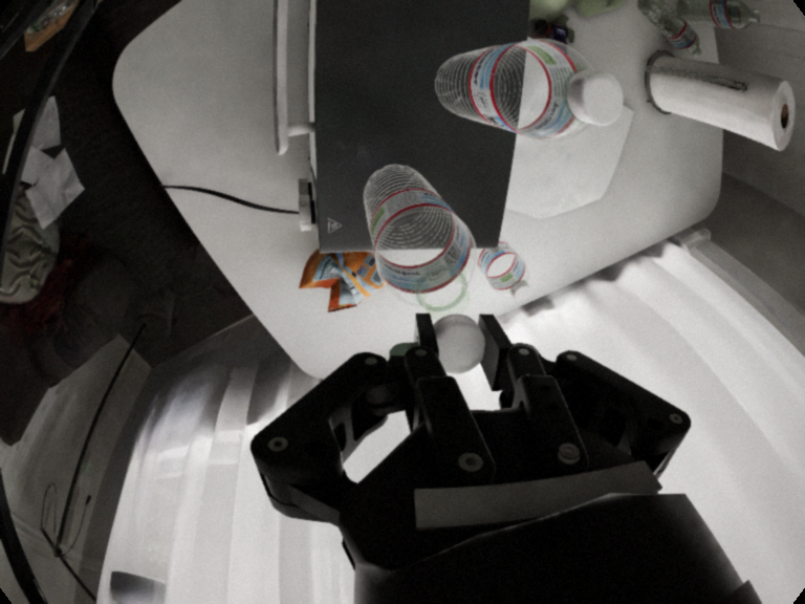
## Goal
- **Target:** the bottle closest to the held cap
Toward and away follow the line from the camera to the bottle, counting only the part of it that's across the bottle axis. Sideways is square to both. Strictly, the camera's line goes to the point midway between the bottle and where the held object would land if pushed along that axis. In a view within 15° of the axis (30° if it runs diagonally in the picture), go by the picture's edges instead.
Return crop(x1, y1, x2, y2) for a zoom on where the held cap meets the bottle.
crop(370, 240, 520, 390)
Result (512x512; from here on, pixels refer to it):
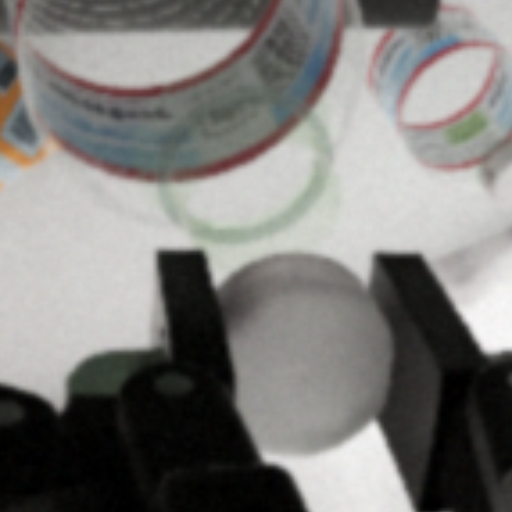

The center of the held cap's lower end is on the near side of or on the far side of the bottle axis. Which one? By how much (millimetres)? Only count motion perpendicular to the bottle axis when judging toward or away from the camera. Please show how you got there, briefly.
Leading end at [288, 342], bottle at [246, 171]
Gap along the axis ≈ 25.6 mm
Pushed straight on, it lands at [245, 237]
Its miss has a component of 60.0 px to the far side
Scale that way ≈ 5.03 px/mm
Offset = 60.0 / 5.03 = 11.9 mm
=> 11.9 mm to the far side

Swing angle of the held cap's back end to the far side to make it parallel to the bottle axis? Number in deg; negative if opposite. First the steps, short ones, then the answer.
Leading end at [288, 342]
10 mm back along its center line: [301, 371]
If it were straight, that would be at [308, 390]
The difference has a component of 17.0 px to the near side
At about 4.98 px/mm, that's 17.0 / 4.98 = 3.4 mm
Its back end leans asin(3.4 / 10) = 20° that way, so its leading end points to the far side
=> +20
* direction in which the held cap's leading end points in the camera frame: [-0.03, -0.28, 0.96]
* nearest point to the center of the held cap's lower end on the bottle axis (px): [292, 273]
